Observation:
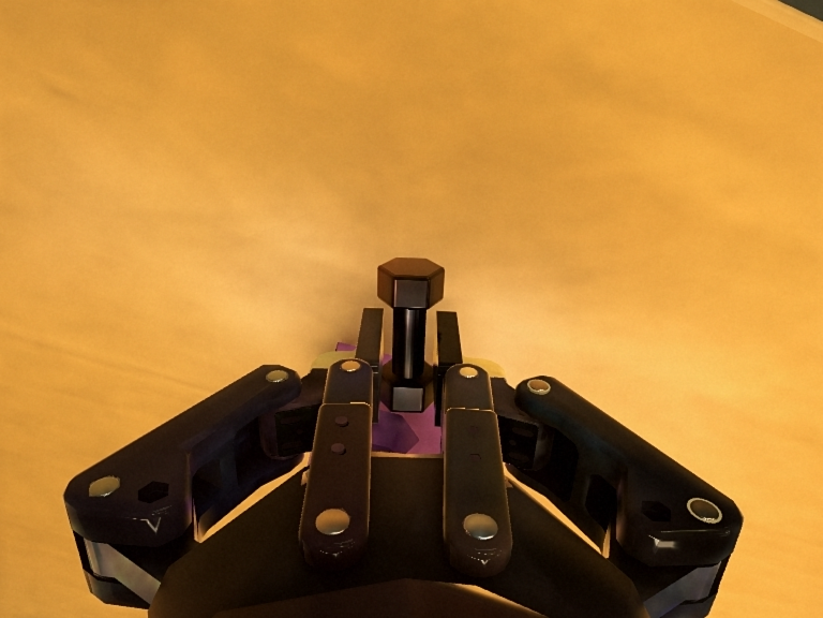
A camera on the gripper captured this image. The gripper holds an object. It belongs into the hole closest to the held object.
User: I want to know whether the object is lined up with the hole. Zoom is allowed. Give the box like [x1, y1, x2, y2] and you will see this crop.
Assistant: [270, 200, 560, 490]
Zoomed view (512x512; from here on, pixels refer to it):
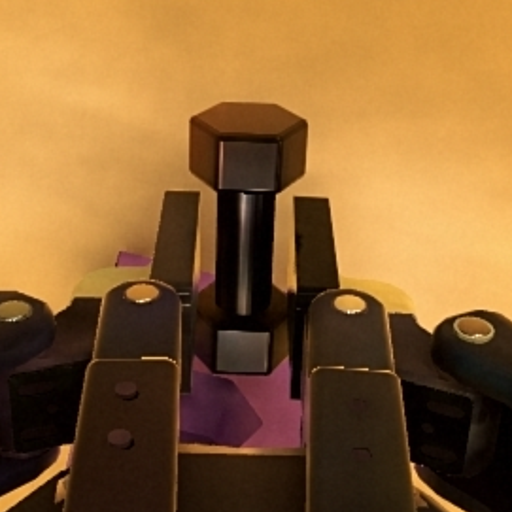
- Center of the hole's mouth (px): [198, 408]
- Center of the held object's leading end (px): [241, 353]
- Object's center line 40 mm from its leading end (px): [247, 165]
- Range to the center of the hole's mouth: 21.1 cm
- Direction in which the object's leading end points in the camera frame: [-0.03, 0.92, 0.40]
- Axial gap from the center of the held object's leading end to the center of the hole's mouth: 14 mm
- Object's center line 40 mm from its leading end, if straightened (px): [302, 176]
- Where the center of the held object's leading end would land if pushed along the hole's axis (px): [222, 407]
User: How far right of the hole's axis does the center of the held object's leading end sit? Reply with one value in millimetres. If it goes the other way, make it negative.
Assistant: 5
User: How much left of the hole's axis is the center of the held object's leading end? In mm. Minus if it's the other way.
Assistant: -5
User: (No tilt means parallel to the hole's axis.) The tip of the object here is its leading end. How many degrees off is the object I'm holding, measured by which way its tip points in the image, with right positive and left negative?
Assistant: 15°
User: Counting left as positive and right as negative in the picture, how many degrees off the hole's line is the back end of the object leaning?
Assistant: 15°
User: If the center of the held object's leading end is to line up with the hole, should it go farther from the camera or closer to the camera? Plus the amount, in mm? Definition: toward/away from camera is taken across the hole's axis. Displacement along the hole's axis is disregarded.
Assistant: Closer, 3 mm
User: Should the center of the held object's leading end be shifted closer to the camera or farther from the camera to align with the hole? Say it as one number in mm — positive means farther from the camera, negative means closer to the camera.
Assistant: -3
